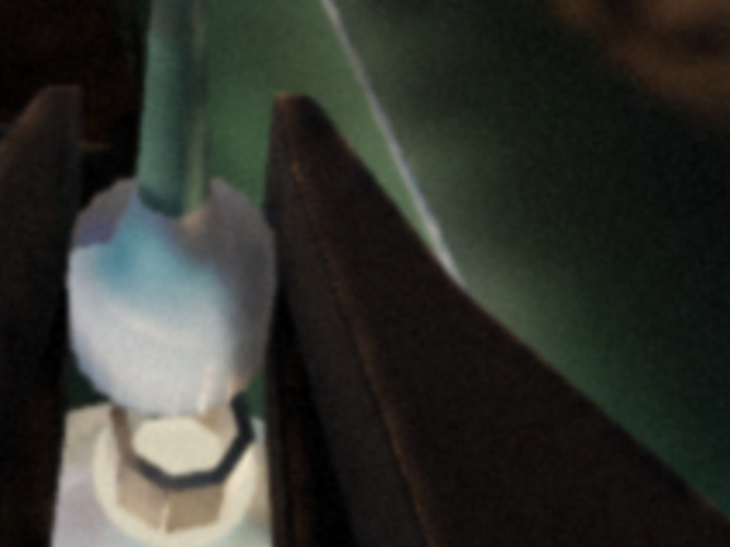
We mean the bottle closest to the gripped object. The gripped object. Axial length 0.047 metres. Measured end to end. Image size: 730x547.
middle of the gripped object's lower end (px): [170, 323]
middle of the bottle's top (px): [181, 421]
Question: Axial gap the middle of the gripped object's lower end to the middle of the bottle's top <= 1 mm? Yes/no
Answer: no
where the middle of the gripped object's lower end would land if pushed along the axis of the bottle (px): [159, 401]
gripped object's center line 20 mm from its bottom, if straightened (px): [190, 171]
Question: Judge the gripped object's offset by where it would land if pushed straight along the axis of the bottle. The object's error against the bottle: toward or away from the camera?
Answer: Away
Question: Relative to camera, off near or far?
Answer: Far
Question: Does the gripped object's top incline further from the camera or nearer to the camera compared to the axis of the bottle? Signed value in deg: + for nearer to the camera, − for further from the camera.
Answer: 1
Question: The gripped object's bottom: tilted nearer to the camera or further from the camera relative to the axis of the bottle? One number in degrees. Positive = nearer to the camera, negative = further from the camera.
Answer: -1
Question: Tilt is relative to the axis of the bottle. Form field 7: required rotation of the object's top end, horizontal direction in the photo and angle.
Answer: Right, 3°
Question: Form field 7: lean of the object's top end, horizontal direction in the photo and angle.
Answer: Left, 3°
